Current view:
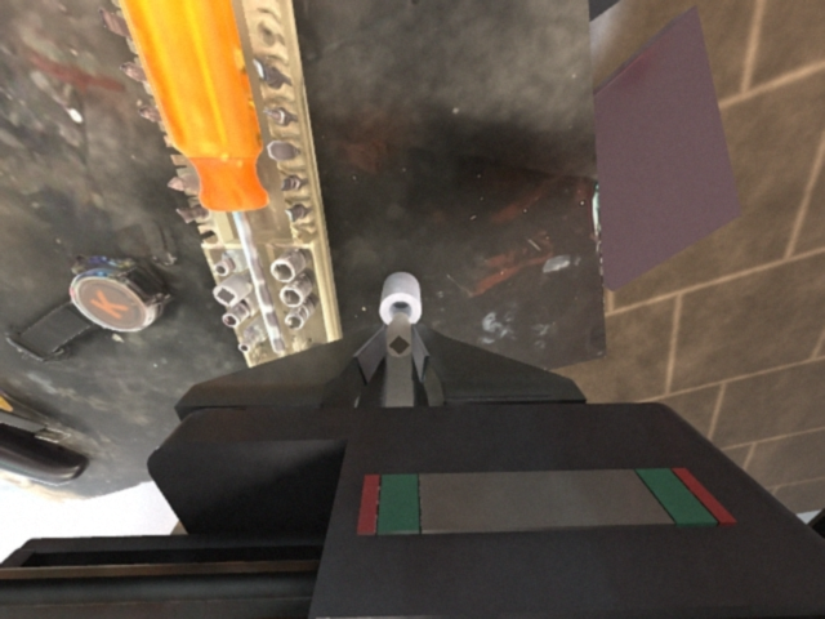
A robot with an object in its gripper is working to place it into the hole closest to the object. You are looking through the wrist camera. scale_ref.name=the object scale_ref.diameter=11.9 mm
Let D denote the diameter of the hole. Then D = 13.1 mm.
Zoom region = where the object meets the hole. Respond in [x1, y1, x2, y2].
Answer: [320, 240, 450, 370]
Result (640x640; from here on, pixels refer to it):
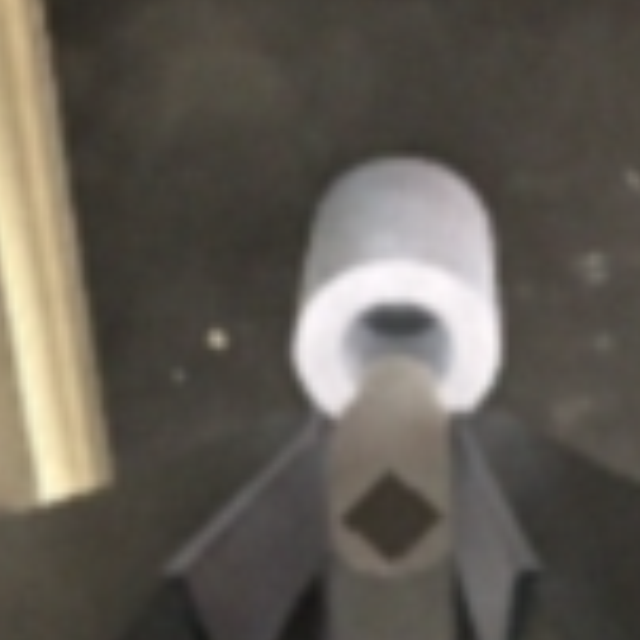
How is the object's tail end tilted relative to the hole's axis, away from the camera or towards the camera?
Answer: Towards
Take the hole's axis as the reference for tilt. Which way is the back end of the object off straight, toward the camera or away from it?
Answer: Toward the camera, by 7.2°.
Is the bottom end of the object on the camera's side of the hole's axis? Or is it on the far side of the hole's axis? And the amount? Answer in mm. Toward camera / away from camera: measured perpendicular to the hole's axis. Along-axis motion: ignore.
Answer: 6 mm to the camera's side
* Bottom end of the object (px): [397, 391]
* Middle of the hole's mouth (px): [396, 352]
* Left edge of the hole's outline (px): [338, 350]
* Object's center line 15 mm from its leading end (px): [394, 461]
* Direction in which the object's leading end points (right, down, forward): [-0.02, -0.39, 0.92]
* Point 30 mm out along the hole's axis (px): [389, 511]
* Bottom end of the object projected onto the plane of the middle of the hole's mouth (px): [400, 306]
